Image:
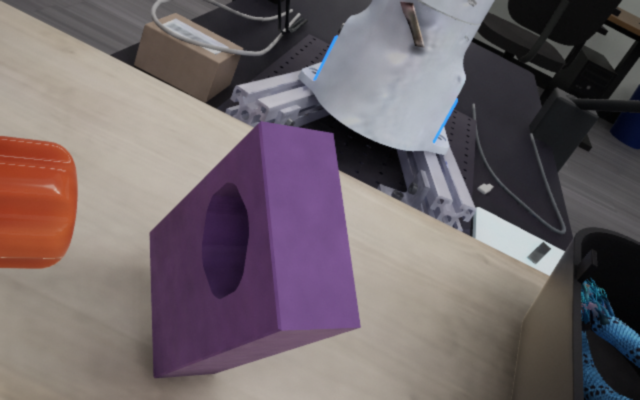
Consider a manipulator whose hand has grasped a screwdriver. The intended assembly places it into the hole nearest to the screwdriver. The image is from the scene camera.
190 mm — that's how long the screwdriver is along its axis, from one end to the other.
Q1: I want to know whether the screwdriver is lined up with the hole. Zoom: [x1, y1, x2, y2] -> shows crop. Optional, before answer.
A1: [40, 0, 400, 360]
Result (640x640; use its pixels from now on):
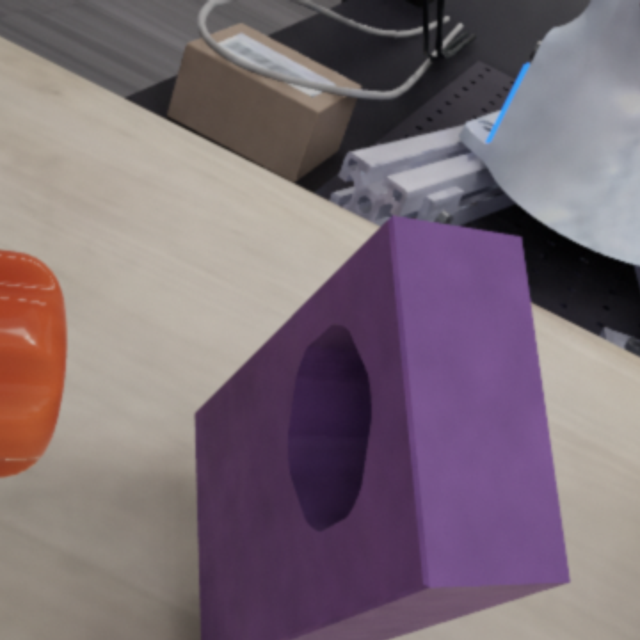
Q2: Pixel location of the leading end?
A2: (51, 367)
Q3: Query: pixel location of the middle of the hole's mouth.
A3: (326, 427)
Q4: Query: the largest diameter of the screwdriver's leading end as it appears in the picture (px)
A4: 195
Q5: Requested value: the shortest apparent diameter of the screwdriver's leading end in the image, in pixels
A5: 38
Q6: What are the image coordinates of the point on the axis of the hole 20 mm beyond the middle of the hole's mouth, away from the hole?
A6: (200, 421)
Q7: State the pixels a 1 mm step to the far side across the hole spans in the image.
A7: 2.5
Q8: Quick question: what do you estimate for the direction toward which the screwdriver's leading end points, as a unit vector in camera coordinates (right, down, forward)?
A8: [0.84, 0.08, 0.54]
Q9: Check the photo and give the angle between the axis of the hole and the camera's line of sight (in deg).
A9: 67
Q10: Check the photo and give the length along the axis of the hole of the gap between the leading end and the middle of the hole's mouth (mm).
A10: 42
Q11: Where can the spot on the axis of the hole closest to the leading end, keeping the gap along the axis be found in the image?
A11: (39, 413)
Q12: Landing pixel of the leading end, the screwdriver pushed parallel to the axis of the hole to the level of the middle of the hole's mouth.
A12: (344, 387)
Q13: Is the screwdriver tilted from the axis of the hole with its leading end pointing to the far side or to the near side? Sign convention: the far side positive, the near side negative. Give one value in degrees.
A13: 1
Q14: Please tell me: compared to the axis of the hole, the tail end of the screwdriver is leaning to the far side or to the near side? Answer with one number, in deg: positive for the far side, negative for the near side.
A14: -1
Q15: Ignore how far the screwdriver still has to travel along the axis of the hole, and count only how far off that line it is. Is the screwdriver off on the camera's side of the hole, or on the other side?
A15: the camera's side
